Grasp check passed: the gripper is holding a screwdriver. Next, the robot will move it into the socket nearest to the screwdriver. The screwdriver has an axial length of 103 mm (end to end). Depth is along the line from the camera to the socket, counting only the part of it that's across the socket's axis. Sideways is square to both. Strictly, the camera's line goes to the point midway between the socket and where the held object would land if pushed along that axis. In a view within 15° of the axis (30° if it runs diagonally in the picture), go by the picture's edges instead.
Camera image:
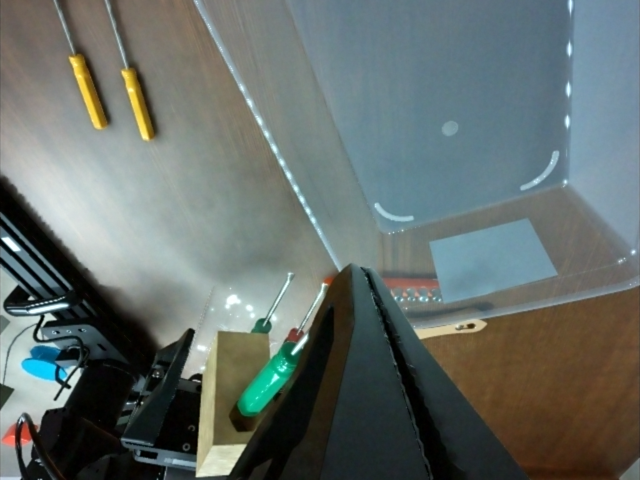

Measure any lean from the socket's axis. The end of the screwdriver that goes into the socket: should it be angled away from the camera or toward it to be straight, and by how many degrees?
Away from the camera, 4°

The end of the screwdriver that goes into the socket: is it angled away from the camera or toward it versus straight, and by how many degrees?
Toward the camera, 4°

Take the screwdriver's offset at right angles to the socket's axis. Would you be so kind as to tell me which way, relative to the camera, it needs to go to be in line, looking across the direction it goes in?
Toward the camera

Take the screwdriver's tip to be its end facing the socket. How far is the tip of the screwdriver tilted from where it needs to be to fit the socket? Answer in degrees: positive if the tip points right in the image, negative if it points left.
-5°

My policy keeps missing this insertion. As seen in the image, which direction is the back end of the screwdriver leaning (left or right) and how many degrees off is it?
Right, 5 degrees

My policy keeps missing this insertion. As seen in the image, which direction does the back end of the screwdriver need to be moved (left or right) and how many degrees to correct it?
Left, 5 degrees
